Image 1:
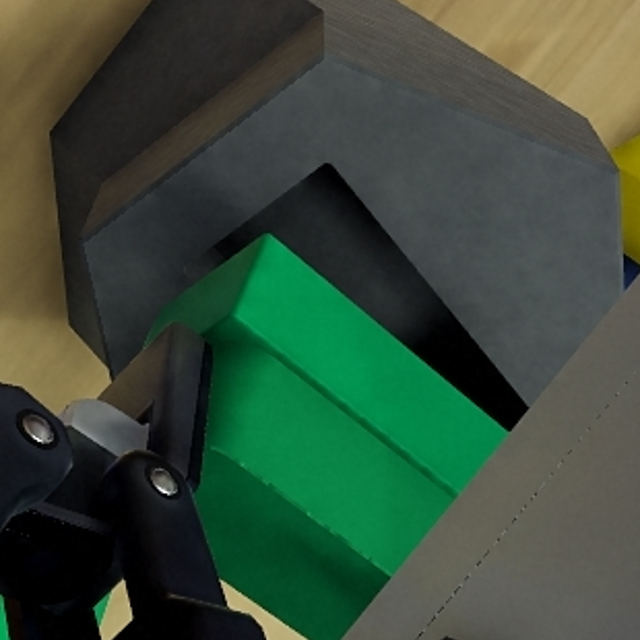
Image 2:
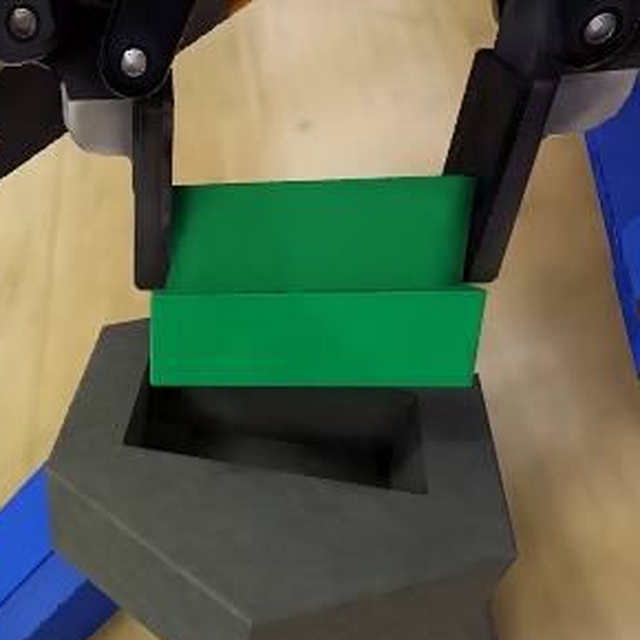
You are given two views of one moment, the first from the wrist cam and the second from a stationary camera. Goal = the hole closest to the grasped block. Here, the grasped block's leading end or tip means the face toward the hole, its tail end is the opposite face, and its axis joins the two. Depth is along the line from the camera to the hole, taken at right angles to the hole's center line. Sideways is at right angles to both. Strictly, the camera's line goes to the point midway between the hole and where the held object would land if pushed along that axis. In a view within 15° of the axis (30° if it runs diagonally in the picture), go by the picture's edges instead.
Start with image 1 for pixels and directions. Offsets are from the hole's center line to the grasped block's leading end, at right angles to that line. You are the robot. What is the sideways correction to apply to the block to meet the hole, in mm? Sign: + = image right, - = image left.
+3.7 mm

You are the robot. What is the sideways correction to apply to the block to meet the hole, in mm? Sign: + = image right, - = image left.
+3.7 mm

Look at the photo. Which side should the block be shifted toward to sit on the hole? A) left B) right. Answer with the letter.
B

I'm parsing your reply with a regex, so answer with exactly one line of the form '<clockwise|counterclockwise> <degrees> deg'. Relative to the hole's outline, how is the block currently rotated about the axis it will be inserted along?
counterclockwise 8 deg

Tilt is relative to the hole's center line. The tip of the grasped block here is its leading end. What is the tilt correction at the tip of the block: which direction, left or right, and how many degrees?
Left, 16°

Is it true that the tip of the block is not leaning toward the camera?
No

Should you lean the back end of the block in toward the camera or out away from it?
toward
